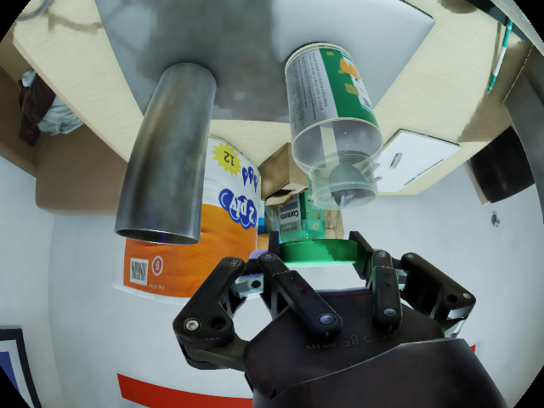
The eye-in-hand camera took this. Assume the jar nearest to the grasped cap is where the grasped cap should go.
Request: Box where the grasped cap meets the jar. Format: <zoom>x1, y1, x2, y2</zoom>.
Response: <zoom>150, 140, 370, 360</zoom>
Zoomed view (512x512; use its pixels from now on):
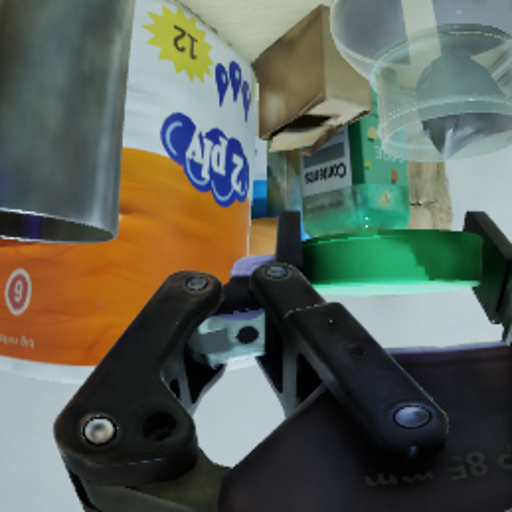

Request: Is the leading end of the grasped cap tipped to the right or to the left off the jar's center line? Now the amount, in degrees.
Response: 1 degree right

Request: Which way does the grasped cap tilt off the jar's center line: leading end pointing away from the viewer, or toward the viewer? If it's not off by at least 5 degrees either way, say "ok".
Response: ok

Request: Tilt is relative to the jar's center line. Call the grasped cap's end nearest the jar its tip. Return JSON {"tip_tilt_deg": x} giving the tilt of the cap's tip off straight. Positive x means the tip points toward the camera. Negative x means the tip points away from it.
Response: {"tip_tilt_deg": -2}

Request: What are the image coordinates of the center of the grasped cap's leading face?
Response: (388, 246)

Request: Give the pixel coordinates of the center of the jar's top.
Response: (456, 140)

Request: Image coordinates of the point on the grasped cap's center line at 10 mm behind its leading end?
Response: (389, 277)

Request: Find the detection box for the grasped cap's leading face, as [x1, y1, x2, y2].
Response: [295, 229, 482, 258]

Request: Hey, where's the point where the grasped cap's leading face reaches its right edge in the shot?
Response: (482, 240)

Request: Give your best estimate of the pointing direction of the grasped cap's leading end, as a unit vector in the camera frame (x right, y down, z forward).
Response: [0.02, -0.94, 0.34]

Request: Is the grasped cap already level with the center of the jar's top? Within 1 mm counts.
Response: No

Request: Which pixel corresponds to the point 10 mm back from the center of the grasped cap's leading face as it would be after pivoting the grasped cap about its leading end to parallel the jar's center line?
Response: (390, 277)

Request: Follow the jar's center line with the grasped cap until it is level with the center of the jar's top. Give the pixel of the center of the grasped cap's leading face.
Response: (381, 143)
